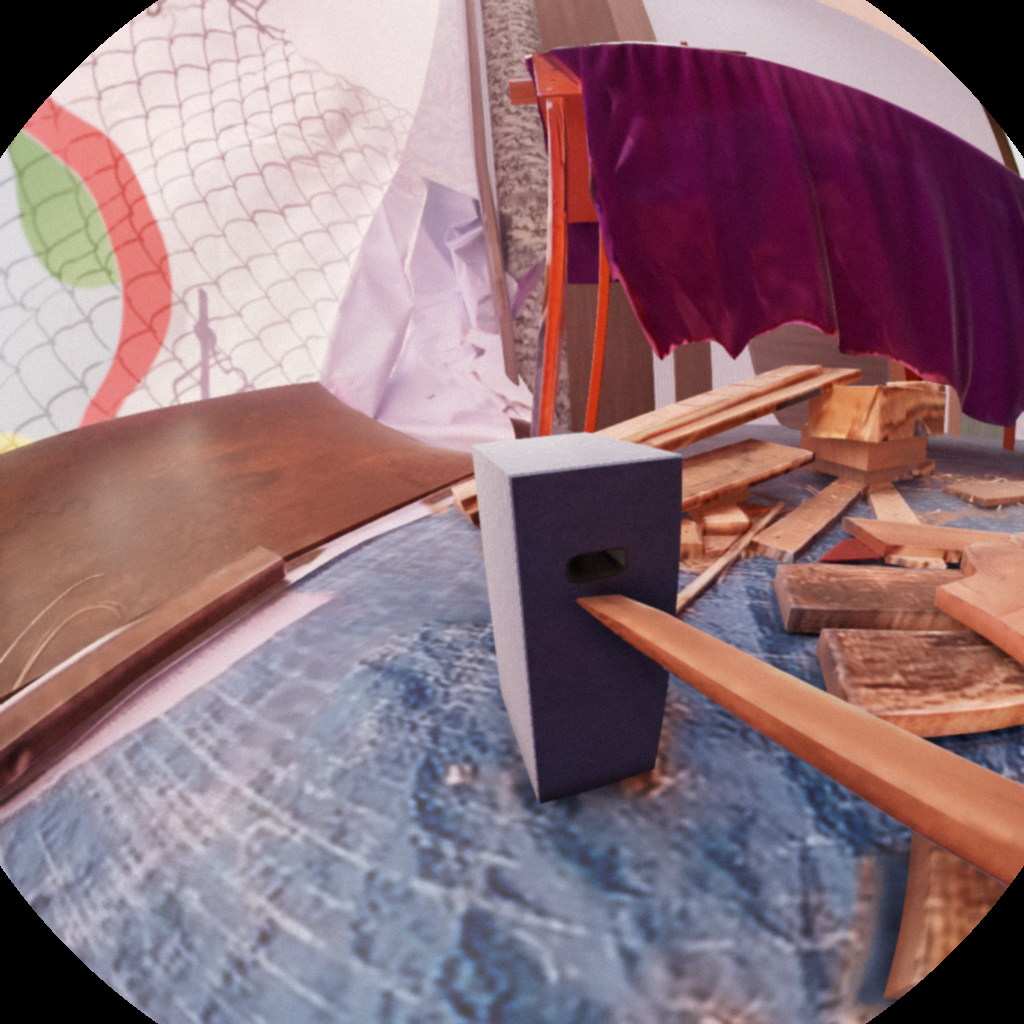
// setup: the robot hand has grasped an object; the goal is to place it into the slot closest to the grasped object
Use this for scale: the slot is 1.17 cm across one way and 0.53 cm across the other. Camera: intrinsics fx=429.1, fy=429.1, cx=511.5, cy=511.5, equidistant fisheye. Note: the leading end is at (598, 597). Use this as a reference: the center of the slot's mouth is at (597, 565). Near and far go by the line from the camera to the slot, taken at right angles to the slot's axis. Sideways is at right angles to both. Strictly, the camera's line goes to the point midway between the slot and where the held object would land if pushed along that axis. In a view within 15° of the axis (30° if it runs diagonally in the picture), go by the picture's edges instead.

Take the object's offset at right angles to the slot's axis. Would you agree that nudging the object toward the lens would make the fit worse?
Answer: No
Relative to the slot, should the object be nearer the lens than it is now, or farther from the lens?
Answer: Nearer
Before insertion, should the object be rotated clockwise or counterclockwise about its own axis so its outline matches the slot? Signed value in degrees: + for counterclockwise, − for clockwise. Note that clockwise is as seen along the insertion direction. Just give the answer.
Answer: 12
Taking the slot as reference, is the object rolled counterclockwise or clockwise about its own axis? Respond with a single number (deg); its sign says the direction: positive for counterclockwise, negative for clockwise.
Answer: -12
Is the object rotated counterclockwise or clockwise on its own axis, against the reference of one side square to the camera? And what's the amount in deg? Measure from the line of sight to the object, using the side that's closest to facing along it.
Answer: Counterclockwise, 30°
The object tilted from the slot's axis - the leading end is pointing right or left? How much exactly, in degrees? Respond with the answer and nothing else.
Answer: Left, 10°
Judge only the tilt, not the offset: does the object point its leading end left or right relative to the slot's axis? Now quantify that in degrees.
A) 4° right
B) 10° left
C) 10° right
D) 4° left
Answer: B
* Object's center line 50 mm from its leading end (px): (824, 735)
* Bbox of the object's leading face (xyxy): [575, 593, 620, 602]
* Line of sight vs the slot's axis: 33°
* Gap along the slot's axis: 2 mm
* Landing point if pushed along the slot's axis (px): (594, 593)
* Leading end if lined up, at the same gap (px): (601, 569)
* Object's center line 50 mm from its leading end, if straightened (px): (770, 787)
